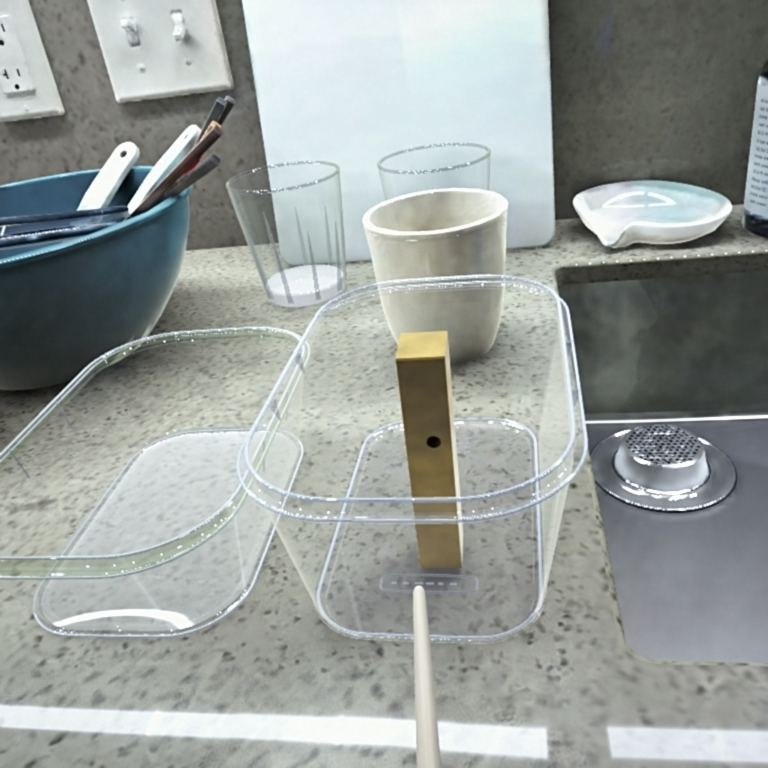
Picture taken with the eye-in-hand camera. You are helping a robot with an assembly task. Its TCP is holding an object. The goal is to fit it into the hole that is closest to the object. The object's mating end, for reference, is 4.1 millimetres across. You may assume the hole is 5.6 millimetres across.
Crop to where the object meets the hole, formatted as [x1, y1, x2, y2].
[220, 370, 600, 750]
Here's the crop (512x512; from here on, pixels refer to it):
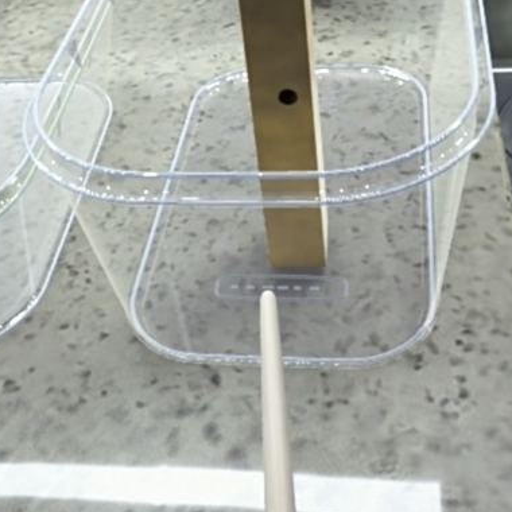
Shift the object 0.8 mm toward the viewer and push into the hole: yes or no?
No. That move goes the wrong way. Tilt the object's rear end 6.1° to the left and 5.2° away from the viewer, pivoting on its leading end. Move the object 0.8 mm away from the viewer. Then push it straight in.
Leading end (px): [267, 293]
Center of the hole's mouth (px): [287, 97]
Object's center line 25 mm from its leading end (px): [272, 379]
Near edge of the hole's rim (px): [288, 88]
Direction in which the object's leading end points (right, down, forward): [0.00, -0.43, 0.90]
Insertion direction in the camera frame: [0.11, -0.50, 0.86]
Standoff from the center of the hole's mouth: 77.7 mm
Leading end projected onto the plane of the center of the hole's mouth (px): [287, 94]
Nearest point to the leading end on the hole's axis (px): [268, 296]
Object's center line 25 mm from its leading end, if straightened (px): [258, 386]
